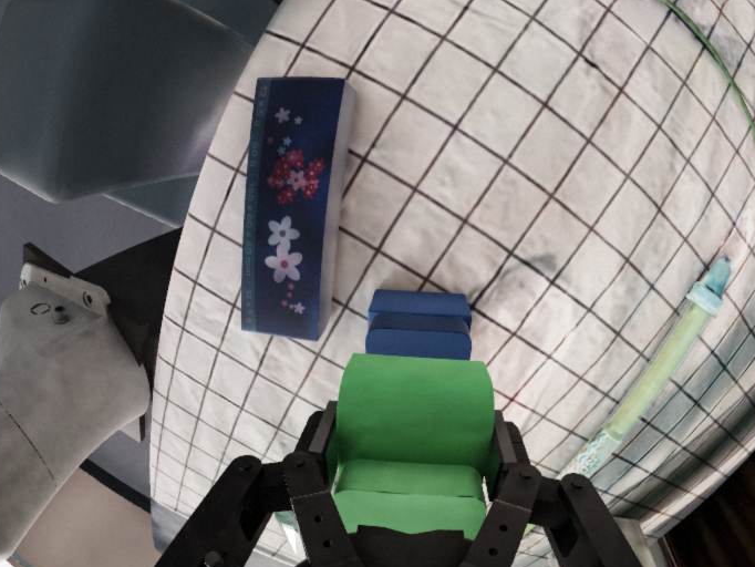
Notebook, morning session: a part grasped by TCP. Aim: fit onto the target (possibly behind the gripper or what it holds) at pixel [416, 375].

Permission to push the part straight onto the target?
Not yet. Swing the part's back end 10° away from the camera, pivoting on its leading end. Then guide it straight on.

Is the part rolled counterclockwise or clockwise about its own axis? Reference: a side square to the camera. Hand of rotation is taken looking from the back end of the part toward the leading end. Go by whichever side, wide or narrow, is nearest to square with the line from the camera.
clockwise
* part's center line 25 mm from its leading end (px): (413, 443)
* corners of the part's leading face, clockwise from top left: (352, 352), (484, 360), (468, 466), (353, 459)
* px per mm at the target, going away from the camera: 1.4
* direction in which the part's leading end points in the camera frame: [0.03, -0.25, 0.97]
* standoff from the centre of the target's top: 36.3 mm
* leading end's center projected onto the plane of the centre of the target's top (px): (415, 375)
